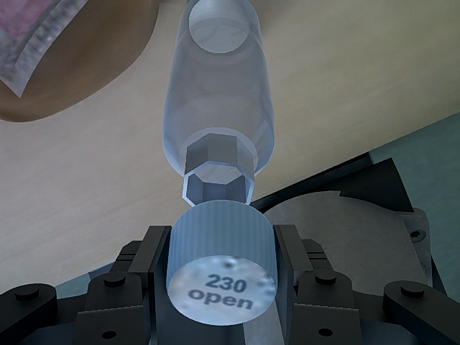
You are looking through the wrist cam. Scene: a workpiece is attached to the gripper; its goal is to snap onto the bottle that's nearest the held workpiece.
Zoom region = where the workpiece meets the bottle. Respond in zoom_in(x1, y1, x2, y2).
zoom_in(90, 70, 330, 310)
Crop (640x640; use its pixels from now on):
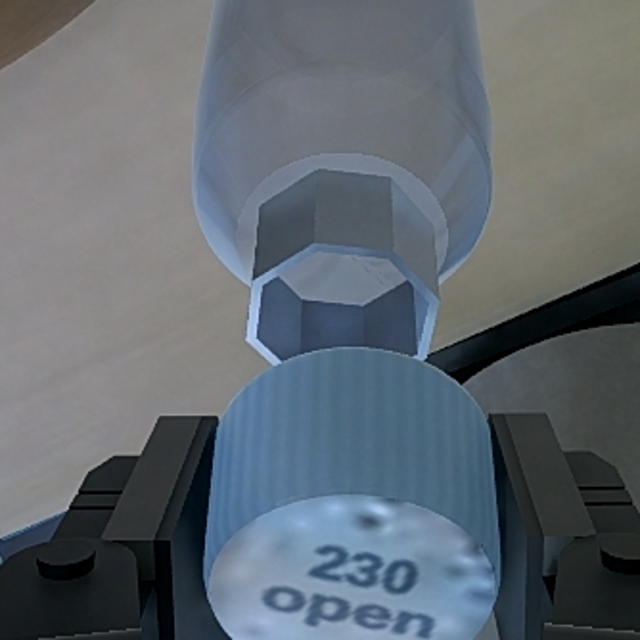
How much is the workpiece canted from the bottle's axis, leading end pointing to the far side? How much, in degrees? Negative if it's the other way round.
1
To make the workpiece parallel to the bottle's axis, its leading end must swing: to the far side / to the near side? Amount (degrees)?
1° to the near side
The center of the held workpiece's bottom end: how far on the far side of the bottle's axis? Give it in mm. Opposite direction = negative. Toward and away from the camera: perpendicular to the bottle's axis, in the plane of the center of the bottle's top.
-5
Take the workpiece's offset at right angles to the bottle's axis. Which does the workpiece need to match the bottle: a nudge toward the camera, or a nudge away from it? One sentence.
It needs a nudge away from the camera.
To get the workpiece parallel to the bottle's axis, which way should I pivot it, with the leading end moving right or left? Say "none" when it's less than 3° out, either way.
none
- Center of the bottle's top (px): (341, 320)
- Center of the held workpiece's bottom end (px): (353, 449)
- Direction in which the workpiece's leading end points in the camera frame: [0.00, -0.60, 0.80]
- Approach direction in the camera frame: [-0.01, -0.62, 0.79]
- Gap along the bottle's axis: 30 mm
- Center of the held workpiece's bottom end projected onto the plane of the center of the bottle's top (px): (353, 293)
